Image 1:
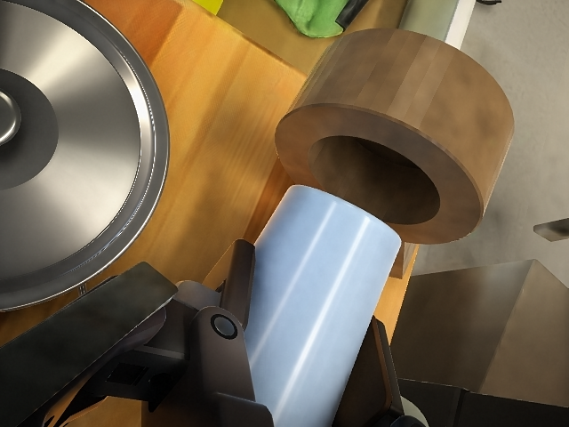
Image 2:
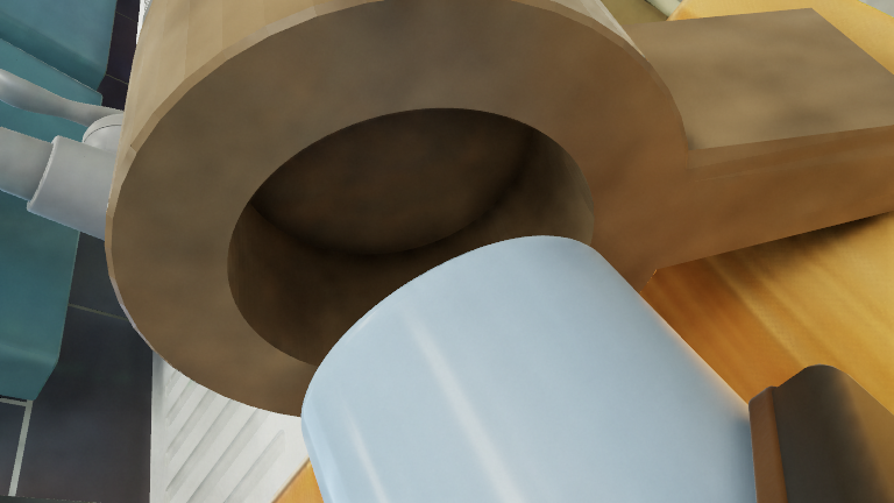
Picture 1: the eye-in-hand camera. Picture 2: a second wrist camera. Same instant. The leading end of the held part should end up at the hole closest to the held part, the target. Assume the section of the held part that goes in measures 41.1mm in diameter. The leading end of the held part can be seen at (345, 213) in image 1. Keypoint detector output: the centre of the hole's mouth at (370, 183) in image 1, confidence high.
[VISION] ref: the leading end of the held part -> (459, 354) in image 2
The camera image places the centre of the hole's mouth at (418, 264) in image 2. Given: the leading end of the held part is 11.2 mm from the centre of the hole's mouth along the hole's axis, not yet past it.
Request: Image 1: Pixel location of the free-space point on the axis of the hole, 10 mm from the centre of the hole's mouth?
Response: (357, 209)
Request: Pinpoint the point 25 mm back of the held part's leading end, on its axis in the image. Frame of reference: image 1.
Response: (308, 286)
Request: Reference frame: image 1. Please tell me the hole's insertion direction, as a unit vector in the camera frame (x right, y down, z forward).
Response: [0.46, -0.80, 0.38]
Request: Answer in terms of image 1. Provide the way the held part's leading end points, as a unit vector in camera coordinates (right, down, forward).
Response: [0.46, -0.88, 0.12]
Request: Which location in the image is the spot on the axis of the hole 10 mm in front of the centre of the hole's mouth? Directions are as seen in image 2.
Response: (436, 329)
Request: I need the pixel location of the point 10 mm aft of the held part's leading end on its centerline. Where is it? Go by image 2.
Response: (504, 428)
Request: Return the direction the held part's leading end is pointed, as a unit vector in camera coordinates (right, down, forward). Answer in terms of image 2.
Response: [-0.46, -0.69, 0.56]
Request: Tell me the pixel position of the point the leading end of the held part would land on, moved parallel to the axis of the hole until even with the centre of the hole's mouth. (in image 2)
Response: (439, 281)
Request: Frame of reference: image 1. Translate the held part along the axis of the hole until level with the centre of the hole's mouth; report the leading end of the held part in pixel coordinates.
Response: (360, 184)
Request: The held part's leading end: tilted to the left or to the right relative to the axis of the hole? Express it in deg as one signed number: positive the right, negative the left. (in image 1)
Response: 0
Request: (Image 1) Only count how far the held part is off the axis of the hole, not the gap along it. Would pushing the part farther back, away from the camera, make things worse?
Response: Yes
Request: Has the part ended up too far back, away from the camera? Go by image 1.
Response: Yes
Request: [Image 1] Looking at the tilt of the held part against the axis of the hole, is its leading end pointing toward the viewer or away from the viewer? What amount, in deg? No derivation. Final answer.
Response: Toward, 16 degrees
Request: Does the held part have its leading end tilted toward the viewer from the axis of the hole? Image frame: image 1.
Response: Yes
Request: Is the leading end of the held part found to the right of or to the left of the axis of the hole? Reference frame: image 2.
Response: Right
